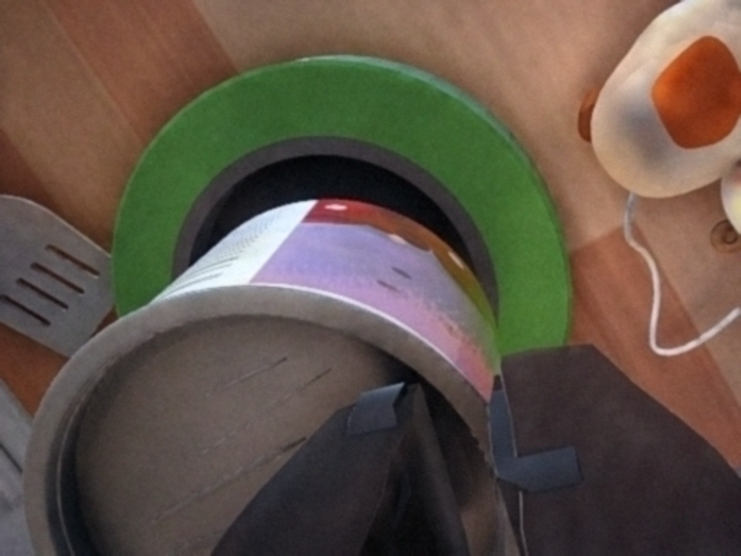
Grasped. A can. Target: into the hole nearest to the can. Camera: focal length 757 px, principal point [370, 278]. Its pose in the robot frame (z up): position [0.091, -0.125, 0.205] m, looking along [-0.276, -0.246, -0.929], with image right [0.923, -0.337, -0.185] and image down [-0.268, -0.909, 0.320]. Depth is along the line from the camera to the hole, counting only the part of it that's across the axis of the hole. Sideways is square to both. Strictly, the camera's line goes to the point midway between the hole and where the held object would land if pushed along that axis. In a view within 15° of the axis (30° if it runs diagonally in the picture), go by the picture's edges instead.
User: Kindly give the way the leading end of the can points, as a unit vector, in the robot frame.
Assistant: [-0.08, 0.00, -1.00]
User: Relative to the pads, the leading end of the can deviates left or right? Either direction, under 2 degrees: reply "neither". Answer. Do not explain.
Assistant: neither
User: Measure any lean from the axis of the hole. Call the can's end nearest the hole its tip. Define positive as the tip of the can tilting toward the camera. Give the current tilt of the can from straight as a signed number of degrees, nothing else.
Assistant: -3
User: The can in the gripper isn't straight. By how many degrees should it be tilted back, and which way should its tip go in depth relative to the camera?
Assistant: 3°, tip toward the camera
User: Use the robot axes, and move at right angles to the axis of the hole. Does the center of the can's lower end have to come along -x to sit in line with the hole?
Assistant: Yes
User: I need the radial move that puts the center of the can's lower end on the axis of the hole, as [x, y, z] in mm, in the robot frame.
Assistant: [-5.2, 4.7, 0.0]
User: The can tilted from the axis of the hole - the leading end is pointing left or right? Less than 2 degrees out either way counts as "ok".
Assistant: Left
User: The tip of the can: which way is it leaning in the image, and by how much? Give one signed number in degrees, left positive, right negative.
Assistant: 3°
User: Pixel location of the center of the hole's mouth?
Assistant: [328, 304]
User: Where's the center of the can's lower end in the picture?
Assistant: [335, 358]
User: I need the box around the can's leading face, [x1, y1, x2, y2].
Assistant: [178, 200, 499, 499]
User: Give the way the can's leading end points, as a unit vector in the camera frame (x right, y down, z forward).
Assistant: [0.11, -0.30, 0.95]
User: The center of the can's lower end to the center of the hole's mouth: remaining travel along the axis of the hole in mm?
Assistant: 21.5 mm
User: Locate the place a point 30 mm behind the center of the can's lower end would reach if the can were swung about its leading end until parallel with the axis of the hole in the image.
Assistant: [291, 439]
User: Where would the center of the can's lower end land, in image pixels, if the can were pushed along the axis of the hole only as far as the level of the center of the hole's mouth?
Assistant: [358, 317]
